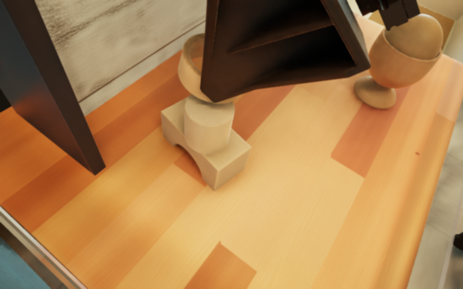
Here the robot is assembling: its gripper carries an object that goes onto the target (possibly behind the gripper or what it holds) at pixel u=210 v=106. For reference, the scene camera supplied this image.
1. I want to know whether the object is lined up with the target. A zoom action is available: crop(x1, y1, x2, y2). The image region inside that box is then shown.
crop(130, 0, 270, 140)
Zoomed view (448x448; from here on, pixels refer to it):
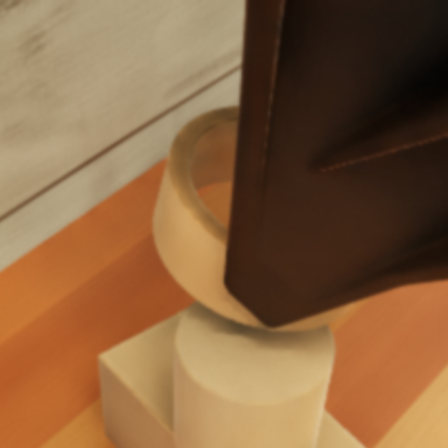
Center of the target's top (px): (255, 340)
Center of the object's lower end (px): (261, 246)
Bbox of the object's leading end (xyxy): [152, 168, 364, 332]
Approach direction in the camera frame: [-0.13, 0.57, 0.81]
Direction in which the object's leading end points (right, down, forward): [-0.32, 0.52, 0.79]
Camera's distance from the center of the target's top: 17.2 cm
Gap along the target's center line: 7 mm
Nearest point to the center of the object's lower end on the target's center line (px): (258, 313)

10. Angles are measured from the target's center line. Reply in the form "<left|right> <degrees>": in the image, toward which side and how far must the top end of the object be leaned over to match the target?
left 11

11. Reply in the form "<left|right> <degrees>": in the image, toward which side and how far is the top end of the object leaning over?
right 11

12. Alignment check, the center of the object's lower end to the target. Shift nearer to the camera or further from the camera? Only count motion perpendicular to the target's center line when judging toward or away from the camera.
Nearer

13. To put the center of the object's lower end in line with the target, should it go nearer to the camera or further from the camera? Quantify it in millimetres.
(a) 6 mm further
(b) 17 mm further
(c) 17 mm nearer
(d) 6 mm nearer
c
